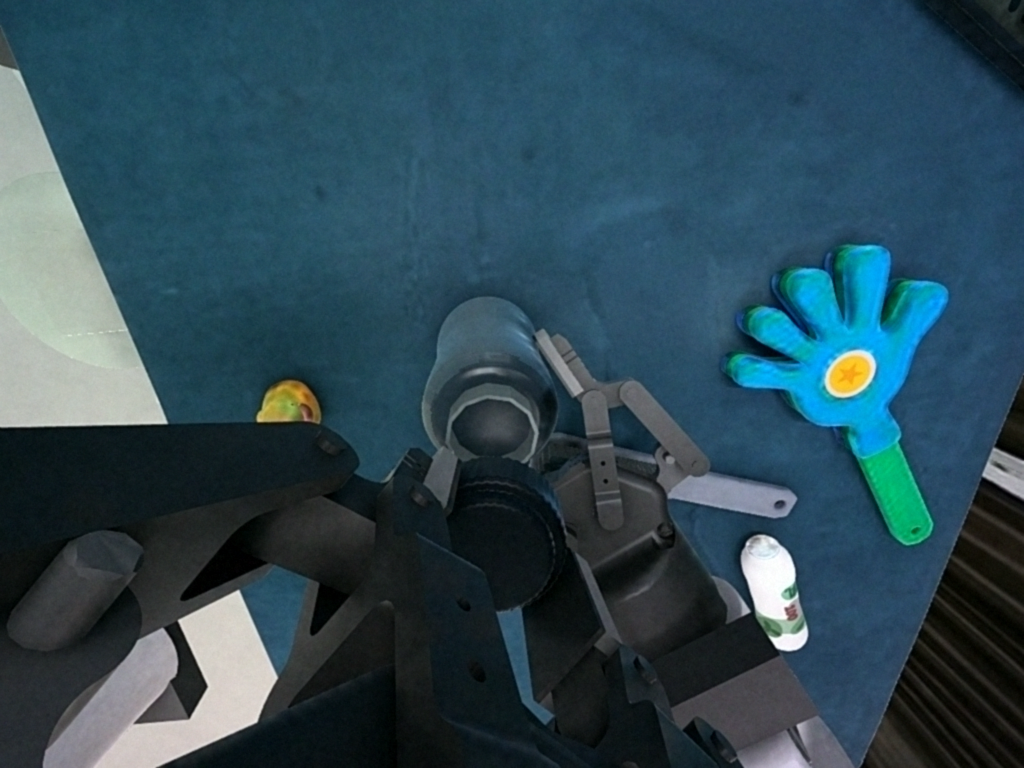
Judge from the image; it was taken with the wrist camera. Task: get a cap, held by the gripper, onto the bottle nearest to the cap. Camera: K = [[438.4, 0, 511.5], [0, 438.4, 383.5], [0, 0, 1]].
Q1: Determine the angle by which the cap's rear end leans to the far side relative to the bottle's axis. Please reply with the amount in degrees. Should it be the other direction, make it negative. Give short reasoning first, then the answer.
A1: Leading end at [493, 519]
20 mm back along its center line: [488, 559]
If it were straight, that would be at [494, 570]
The difference has a component of 9.9 px to the near side
At about 2.97 px/mm, that's 9.9 / 2.97 = 3.3 mm
Its rear end leans asin(3.3 / 20) = 9° that way, so its leading end points to the far side
Final answer: -9
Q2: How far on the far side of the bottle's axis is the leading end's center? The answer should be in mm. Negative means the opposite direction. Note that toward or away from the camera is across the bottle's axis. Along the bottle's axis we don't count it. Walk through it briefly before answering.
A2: Leading end at [493, 519], bottle at [491, 437]
Gap along the axis ≈ 40.9 mm
Pushed straight on, it lands at [491, 449]
Its miss has a component of 12.1 px to the far side
Scale that way ≈ 2.26 px/mm
Offset = 12.1 / 2.26 = 5.4 mm
Final answer: 5.4
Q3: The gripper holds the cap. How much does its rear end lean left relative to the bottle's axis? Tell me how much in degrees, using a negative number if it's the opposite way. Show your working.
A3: Leading end at [493, 519]
20 mm back along its center line: [488, 559]
If it were straight, that would be at [494, 570]
The difference has a component of 6.2 px left
At about 3.86 px/mm, that's 6.2 / 3.86 = 1.6 mm
Its rear end leans asin(1.6 / 20) = 5° that way, so its leading end points right
Final answer: 5
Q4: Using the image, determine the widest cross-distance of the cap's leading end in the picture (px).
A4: 137
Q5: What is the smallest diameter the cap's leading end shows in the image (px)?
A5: 124
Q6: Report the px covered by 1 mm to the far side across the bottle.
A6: 2.3
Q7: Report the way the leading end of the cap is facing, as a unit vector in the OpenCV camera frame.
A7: [0.03, -0.22, 0.98]
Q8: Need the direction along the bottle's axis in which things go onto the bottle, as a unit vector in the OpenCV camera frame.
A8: [-0.06, -0.38, 0.92]
